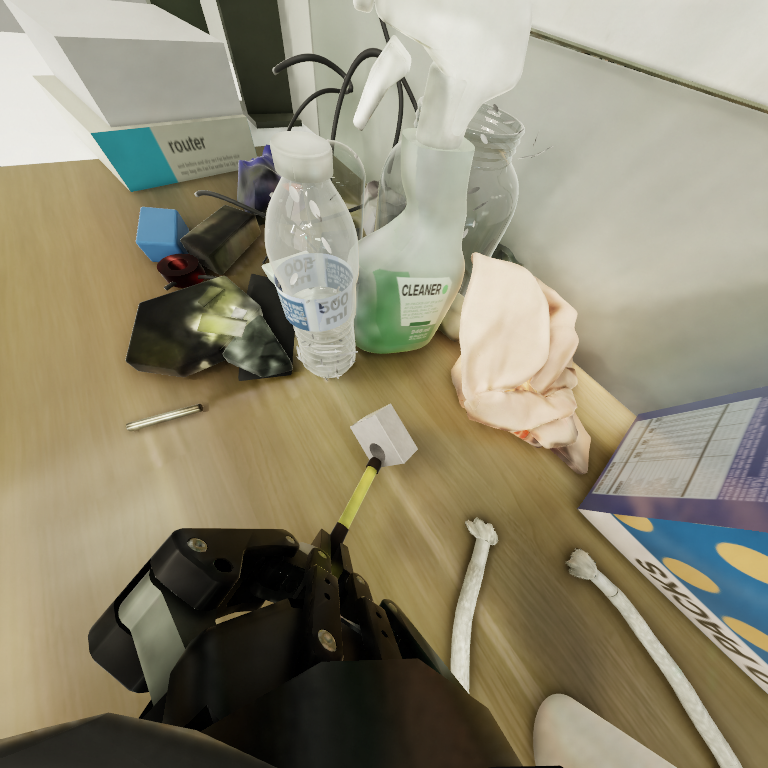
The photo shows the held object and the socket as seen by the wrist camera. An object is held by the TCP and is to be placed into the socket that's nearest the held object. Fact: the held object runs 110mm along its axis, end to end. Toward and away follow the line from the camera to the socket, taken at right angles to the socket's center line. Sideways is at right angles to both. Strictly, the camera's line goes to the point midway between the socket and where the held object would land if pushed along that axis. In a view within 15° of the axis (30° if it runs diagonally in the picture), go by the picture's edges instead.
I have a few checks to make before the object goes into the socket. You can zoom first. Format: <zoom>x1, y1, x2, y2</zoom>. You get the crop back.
<zoom>310, 420, 410, 520</zoom>
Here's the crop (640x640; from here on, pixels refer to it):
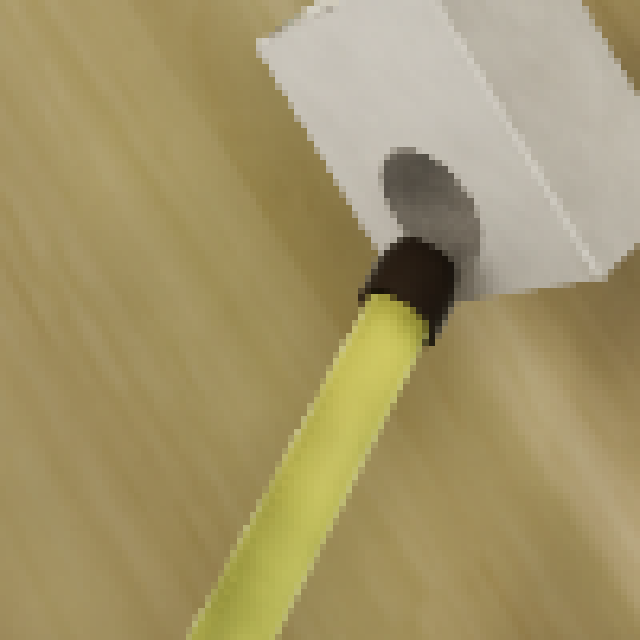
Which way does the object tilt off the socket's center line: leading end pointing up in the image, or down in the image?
up
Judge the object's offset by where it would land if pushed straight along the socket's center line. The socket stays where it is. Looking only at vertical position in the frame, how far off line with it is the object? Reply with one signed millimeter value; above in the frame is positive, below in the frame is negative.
-5 mm
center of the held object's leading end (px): (427, 261)
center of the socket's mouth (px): (430, 206)
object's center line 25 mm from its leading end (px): (325, 426)
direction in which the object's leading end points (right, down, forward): [0.48, -0.58, 0.66]
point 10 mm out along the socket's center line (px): (379, 250)
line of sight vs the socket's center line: 58°
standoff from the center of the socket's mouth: 3 mm
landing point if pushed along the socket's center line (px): (443, 246)
